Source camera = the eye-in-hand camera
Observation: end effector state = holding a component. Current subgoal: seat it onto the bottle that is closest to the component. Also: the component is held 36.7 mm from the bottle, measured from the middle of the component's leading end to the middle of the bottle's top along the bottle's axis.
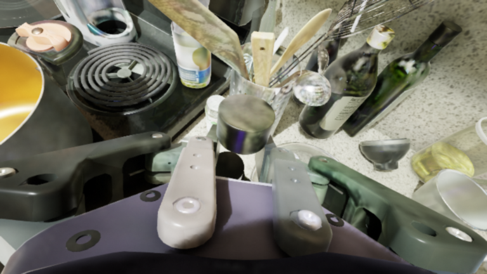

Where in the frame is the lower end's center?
(242, 135)

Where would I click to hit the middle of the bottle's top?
(227, 166)

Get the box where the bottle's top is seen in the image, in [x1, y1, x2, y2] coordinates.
[210, 151, 244, 182]

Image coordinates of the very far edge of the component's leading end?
(244, 119)

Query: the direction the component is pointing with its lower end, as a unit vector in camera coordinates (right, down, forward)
[-0.15, 0.68, 0.72]

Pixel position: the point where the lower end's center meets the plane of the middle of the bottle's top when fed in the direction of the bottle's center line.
(235, 161)

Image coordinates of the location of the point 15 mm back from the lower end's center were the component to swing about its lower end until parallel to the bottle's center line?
(245, 120)

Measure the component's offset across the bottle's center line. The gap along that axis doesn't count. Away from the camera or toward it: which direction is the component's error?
Away from the camera.

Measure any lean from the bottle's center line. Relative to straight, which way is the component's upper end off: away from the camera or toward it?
Its upper end is off away from the camera.

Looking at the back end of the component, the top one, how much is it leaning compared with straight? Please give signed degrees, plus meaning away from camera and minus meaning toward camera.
+12°
